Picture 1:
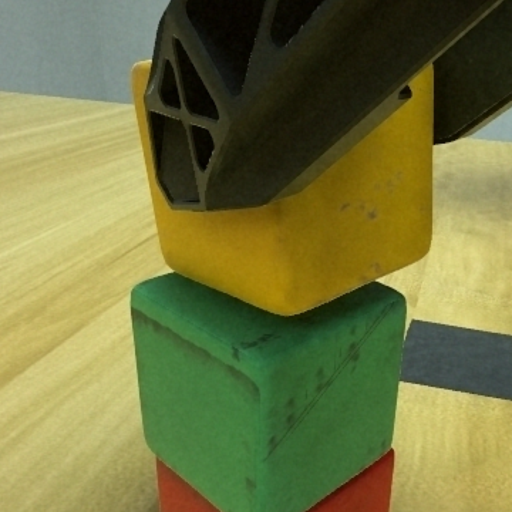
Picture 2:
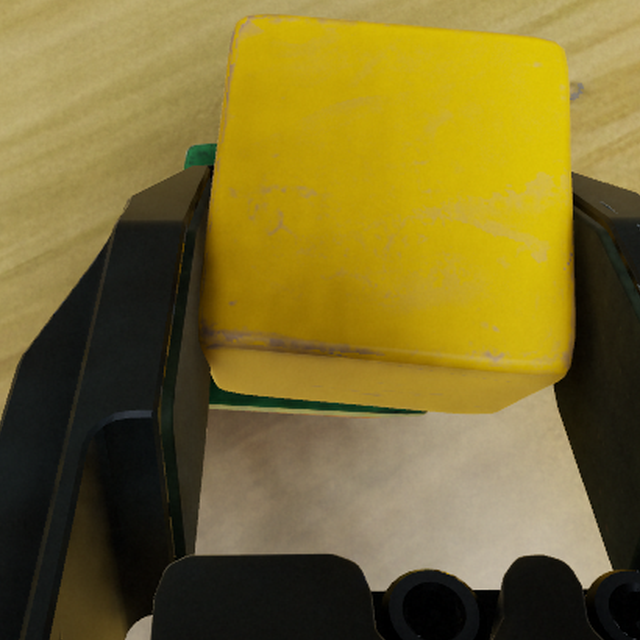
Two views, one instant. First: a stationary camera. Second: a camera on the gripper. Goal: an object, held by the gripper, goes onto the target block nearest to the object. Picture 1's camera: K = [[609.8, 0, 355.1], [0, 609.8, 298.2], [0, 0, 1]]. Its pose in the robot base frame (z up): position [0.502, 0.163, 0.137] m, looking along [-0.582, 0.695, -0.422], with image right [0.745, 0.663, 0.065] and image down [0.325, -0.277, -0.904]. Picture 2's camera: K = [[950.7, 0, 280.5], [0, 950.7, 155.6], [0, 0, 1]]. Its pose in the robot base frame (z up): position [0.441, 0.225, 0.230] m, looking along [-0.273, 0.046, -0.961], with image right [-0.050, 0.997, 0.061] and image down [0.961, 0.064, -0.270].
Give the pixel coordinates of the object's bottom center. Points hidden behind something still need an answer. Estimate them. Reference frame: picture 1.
x=298, y=263

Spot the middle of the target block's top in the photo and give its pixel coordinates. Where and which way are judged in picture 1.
x=271, y=287

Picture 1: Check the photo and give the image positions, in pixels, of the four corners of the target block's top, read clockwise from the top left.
x=124, y=282, x=279, y=239, x=412, y=292, x=259, y=362

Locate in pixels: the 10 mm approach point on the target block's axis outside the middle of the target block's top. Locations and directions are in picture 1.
x=271, y=240

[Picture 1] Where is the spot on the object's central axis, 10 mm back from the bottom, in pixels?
x=294, y=216

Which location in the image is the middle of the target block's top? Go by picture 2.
x=306, y=273

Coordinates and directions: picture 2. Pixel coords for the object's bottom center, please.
x=361, y=268

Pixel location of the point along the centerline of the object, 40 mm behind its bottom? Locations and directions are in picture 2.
x=393, y=178

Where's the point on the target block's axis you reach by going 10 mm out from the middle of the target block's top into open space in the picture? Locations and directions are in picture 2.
x=312, y=262

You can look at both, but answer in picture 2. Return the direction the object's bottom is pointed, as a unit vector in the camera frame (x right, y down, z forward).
[-0.01, 0.36, 0.93]

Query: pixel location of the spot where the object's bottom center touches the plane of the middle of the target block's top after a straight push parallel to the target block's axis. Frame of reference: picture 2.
x=358, y=271

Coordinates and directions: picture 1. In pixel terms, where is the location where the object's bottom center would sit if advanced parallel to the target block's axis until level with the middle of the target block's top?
x=298, y=276

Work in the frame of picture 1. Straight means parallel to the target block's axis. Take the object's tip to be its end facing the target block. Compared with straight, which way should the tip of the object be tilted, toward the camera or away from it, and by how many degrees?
Away from the camera, 2°

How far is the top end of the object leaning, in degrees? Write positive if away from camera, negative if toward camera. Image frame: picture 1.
+2°

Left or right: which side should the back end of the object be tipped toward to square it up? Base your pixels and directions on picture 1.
Right

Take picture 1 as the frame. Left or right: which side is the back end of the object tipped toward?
Left

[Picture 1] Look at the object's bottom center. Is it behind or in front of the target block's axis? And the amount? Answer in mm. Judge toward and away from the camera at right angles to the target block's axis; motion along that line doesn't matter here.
behind, 5.9 mm

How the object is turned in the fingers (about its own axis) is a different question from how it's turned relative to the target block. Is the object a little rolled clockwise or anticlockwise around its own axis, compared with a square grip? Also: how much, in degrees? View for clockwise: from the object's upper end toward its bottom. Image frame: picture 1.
clockwise, 6°

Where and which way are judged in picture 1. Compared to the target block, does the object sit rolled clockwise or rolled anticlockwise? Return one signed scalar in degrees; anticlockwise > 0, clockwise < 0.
-2

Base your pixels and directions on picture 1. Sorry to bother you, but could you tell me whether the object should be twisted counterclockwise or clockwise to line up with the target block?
Counterclockwise

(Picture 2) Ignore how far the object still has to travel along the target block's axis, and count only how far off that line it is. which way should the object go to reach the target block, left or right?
left

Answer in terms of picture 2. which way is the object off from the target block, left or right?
right
